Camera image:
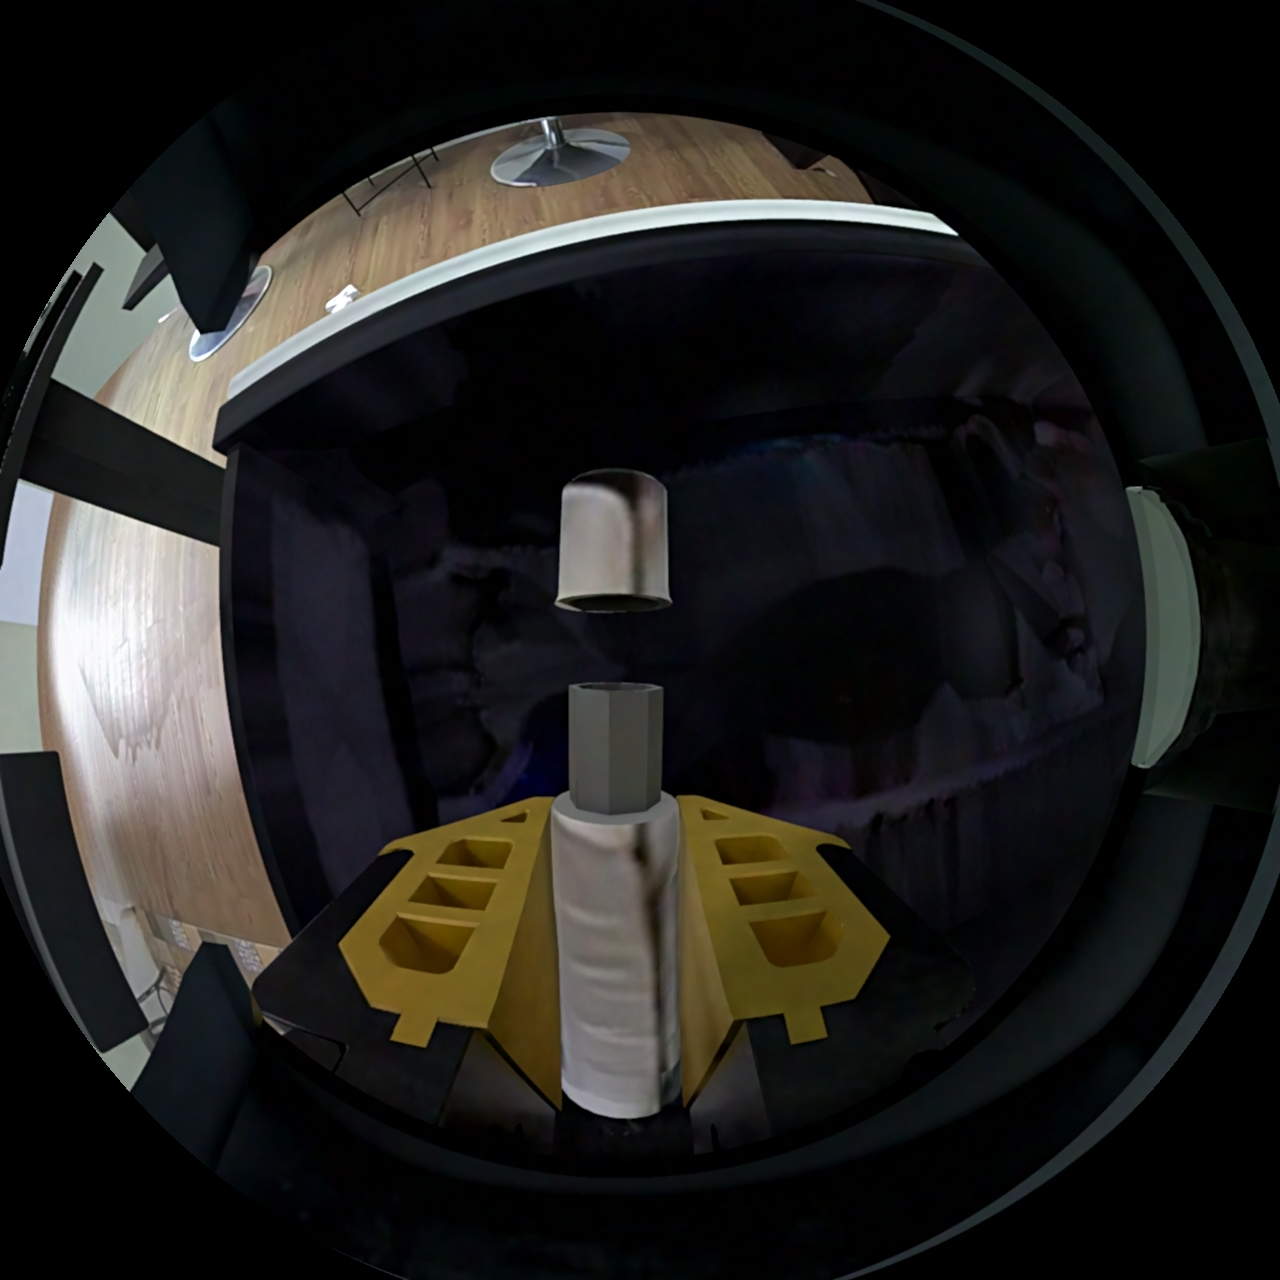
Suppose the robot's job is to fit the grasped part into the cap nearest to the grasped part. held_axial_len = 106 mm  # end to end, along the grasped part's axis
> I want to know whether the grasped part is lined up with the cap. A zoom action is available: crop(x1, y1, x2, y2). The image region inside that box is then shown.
crop(410, 480, 880, 950)
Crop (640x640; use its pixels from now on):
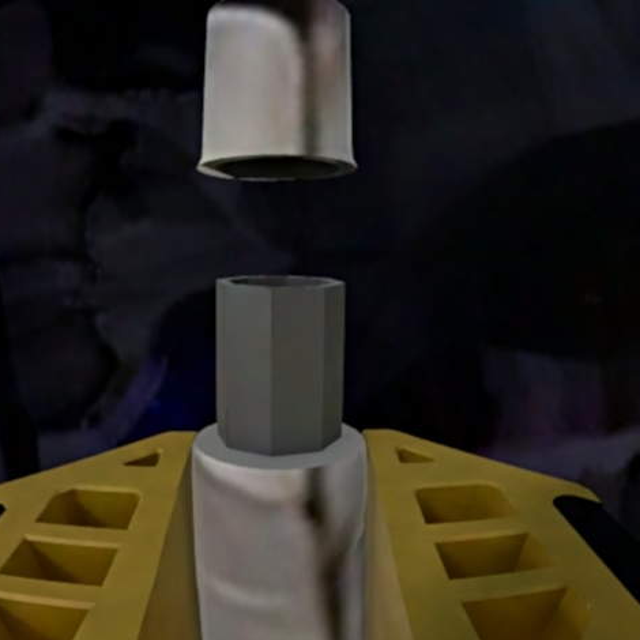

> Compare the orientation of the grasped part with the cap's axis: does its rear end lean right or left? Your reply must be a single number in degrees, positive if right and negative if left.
0

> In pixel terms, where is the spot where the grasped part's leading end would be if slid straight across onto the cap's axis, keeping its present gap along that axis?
(277, 280)

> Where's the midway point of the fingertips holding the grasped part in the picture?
(280, 450)

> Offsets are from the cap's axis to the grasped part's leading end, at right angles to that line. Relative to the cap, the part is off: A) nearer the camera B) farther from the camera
A

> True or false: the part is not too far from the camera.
True

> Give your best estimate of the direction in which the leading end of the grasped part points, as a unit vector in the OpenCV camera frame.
[0.01, -1.00, 0.01]

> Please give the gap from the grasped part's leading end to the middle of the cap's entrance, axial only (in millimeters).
16.3 mm

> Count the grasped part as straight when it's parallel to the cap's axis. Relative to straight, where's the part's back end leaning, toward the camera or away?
It's leaning away from the camera.

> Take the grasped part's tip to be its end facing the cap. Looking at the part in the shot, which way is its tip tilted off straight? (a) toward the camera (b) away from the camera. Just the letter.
a

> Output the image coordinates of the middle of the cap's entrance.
(277, 169)

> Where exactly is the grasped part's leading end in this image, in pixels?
(280, 280)

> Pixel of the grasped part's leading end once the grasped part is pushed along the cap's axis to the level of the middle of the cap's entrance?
(279, 160)

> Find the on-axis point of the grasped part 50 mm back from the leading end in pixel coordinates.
(282, 602)

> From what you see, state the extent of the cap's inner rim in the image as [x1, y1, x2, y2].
[213, 157, 339, 178]

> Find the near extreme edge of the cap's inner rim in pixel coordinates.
(277, 157)
